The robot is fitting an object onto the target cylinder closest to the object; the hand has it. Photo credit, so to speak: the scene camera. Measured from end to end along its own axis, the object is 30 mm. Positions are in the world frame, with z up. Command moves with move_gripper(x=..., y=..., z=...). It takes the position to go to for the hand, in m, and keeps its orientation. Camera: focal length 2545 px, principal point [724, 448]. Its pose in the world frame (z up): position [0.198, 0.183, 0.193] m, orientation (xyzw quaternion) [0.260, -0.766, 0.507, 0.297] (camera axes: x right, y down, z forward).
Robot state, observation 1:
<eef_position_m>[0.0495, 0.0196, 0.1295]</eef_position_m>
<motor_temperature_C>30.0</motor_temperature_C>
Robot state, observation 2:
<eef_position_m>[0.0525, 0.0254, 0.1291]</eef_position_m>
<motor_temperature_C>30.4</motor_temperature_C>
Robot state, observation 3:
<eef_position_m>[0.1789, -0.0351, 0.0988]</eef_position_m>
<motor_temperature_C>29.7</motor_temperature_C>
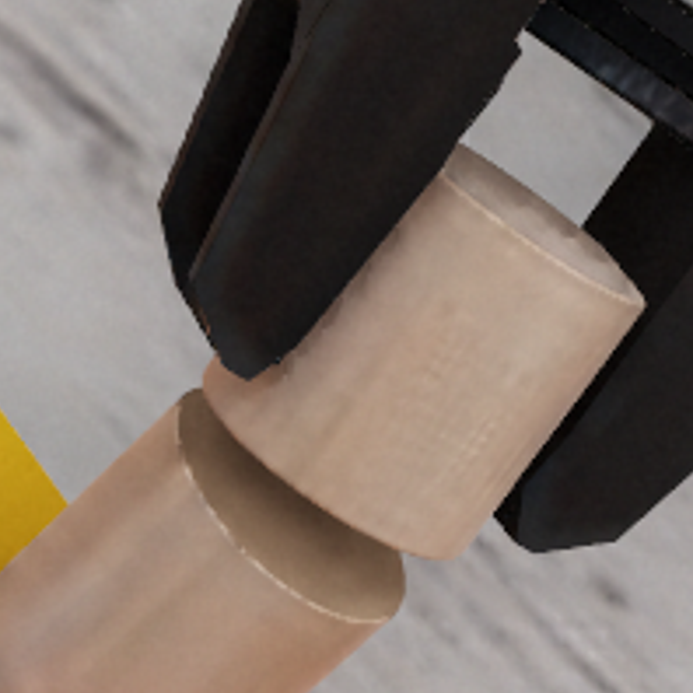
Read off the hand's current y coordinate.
-0.0351
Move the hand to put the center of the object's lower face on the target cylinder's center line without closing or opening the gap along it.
move_gripper(x=0.1788, y=-0.0353, z=0.0988)
